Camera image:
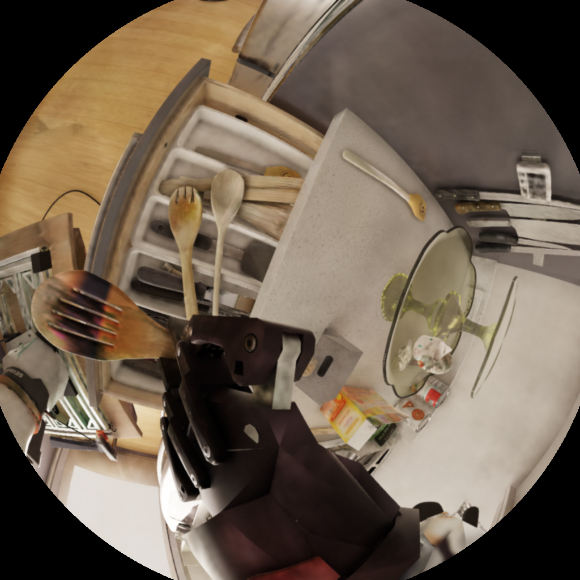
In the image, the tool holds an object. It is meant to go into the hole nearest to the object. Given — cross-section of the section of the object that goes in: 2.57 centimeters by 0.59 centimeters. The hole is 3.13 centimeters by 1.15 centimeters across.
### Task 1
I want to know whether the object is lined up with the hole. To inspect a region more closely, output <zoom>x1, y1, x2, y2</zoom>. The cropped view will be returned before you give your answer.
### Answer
<zoom>280, 320, 380, 420</zoom>
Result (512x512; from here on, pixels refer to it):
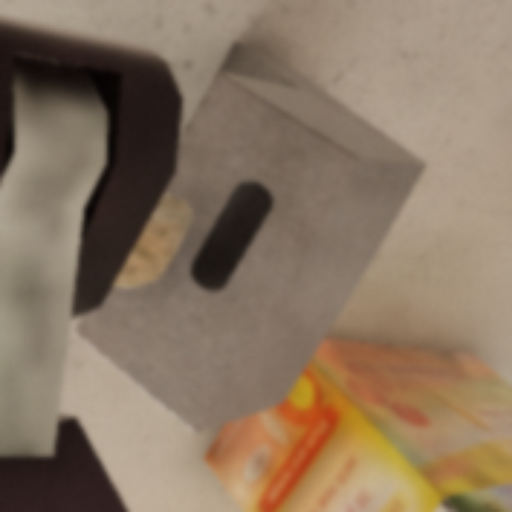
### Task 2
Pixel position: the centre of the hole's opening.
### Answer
[230, 236]
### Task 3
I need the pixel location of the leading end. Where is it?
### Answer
[174, 243]
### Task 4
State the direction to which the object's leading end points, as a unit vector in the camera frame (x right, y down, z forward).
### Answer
[0.68, 0.32, 0.66]
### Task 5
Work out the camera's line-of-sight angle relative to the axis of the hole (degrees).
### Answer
28
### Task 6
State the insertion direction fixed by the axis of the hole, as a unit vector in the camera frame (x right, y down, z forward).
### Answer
[0.60, 0.28, 0.75]
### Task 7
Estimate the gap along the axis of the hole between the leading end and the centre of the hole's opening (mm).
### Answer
14.7
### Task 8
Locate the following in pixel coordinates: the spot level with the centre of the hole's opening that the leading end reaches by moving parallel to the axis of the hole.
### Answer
[204, 242]
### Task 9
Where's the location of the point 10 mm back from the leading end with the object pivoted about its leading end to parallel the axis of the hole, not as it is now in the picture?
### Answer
[153, 244]
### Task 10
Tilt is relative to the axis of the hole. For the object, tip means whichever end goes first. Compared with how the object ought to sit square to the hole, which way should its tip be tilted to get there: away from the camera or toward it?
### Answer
Away from the camera
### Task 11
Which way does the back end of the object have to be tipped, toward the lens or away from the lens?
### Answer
Toward the lens
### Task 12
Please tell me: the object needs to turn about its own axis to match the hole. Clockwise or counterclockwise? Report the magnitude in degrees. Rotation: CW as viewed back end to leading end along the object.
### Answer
0 deg
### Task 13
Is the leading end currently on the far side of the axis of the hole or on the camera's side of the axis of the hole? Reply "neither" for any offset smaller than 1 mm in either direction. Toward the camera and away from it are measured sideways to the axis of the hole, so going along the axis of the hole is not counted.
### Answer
far side
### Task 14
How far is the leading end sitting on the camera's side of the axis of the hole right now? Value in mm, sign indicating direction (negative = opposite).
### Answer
-7.7
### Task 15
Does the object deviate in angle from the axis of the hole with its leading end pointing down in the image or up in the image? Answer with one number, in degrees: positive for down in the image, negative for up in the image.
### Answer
4
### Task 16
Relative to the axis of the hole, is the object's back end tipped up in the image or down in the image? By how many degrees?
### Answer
4 deg up
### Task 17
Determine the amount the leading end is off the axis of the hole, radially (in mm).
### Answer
7.8
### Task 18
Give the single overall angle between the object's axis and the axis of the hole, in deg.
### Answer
7
